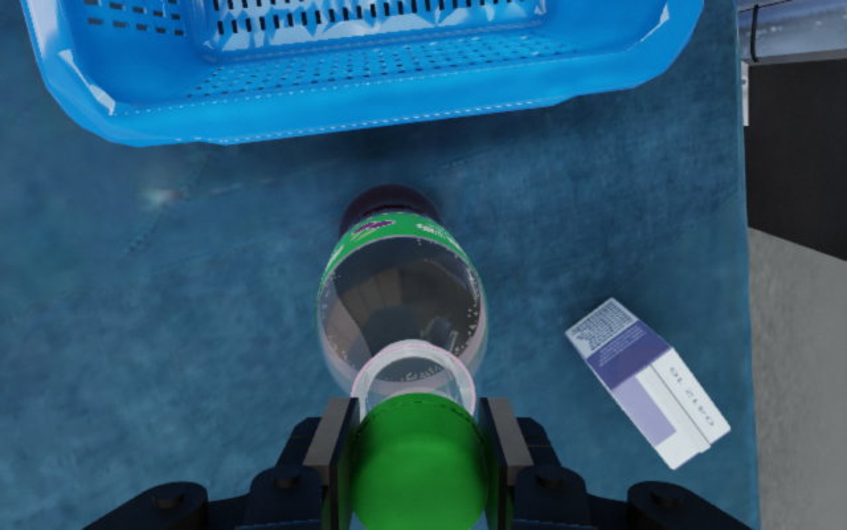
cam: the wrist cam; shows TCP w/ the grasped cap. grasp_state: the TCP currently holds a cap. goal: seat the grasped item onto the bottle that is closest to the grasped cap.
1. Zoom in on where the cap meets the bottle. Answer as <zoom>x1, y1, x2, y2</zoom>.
<zoom>300, 310, 520, 530</zoom>
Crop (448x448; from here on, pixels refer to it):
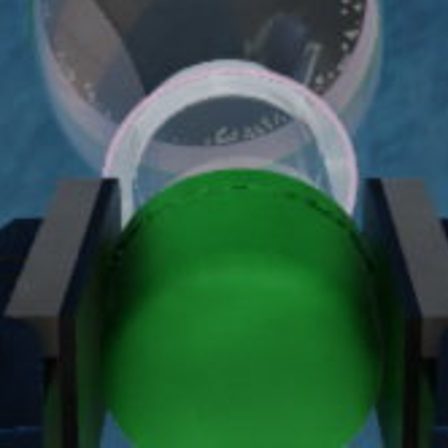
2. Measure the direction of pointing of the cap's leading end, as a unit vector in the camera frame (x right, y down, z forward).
[-0.01, -0.34, 0.94]
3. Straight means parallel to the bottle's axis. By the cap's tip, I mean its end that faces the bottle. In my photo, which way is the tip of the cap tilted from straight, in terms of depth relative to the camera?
Toward the camera
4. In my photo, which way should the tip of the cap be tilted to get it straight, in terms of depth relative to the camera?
Away from the camera
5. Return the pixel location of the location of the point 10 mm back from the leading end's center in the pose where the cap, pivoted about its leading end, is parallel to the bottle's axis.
(247, 332)
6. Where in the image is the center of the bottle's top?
(239, 254)
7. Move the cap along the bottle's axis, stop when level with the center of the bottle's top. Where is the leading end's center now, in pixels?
(239, 273)
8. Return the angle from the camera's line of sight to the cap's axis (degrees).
36
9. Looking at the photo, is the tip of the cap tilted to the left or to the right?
To the right.
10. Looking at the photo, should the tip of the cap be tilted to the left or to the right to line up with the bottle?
To the left.
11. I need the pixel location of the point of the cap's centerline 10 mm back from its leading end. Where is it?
(241, 339)
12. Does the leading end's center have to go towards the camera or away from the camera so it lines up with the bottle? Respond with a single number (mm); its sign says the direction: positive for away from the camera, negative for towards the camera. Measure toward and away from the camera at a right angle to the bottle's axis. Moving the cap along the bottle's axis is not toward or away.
-2.4
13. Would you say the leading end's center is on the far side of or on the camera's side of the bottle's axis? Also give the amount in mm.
2.4 mm to the far side
